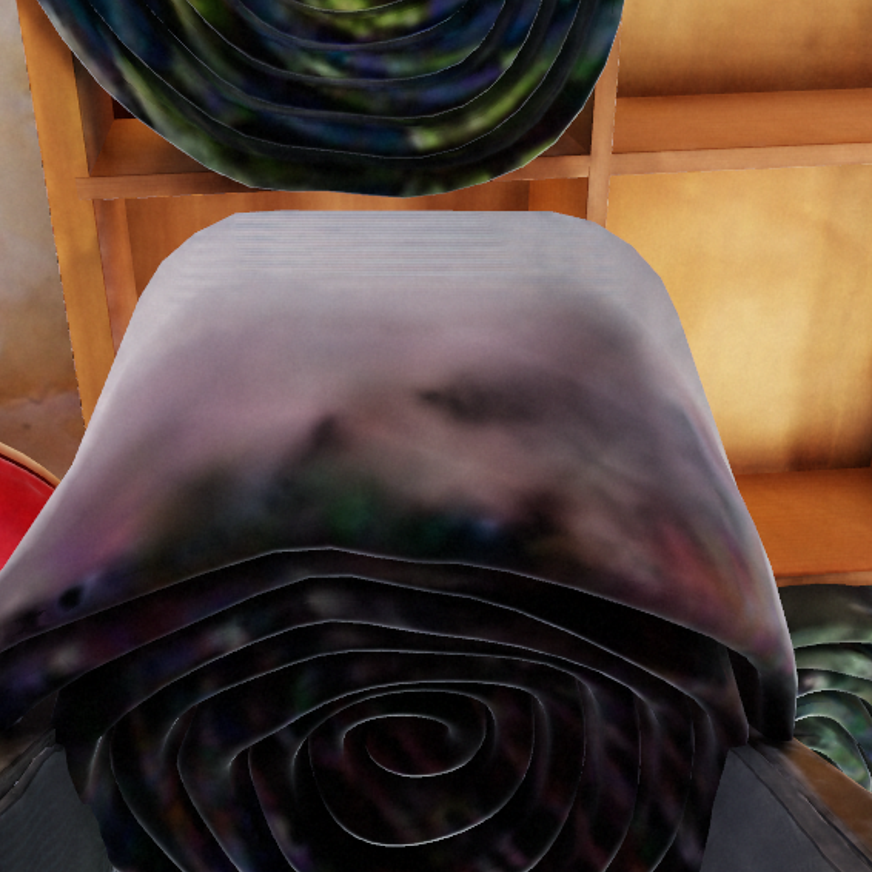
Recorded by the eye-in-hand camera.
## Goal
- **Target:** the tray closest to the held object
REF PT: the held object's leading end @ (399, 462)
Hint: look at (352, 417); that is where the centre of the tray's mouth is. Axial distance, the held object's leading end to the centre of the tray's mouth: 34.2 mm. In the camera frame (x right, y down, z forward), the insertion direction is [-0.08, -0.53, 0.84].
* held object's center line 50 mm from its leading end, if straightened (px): (446, 650)
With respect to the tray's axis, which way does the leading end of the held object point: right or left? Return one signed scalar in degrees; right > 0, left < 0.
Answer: 9
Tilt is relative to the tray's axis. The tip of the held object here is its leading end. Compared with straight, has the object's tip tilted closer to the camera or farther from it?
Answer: Closer to the camera.
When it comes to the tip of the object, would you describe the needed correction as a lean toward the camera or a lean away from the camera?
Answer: Away
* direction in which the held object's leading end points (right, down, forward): [0.04, -0.65, 0.76]
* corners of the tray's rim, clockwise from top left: (91, 197), (594, 174), (562, 593), (150, 620)
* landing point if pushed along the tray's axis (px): (378, 376)
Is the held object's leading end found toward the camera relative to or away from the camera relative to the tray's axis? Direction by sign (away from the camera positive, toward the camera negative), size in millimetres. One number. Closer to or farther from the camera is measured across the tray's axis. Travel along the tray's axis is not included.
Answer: -7
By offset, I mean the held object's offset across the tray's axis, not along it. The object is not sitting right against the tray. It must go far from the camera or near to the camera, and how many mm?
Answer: Far from the camera, by 7 mm.
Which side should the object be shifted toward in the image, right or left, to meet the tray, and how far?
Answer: Left, 6 mm
